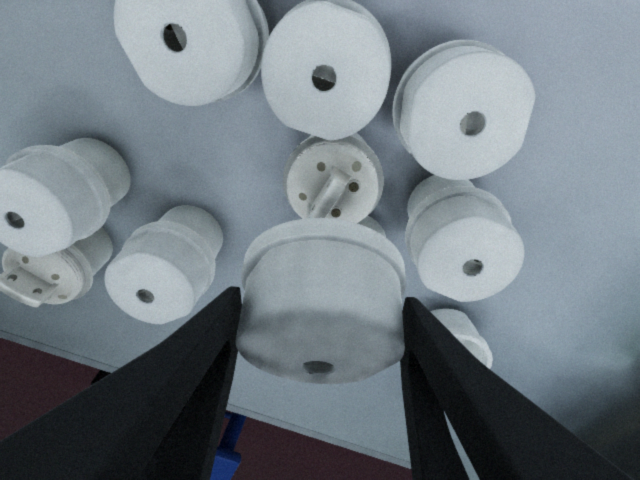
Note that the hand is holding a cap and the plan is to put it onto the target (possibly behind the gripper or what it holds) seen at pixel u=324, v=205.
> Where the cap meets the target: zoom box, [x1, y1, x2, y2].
[170, 150, 480, 460]
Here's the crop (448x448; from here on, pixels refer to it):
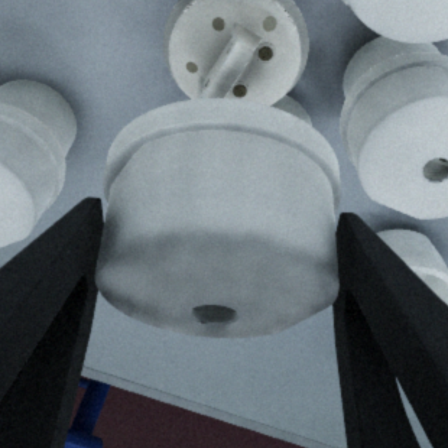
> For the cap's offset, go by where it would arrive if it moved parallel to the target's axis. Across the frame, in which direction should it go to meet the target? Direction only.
left
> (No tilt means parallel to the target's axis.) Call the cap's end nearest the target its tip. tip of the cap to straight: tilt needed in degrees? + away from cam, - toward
+18.1°
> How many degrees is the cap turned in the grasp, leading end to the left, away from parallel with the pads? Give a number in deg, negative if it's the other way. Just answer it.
-0.3
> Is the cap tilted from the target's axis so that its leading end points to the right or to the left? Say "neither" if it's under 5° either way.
neither
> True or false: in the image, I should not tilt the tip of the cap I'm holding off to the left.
True
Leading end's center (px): x=222, y=177
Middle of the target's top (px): x=223, y=80
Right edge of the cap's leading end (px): x=335, y=187
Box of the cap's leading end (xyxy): [108, 96, 338, 236]
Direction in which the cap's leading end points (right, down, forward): [0.05, -0.75, 0.66]
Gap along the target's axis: 45.3 mm
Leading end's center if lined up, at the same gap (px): x=210, y=169
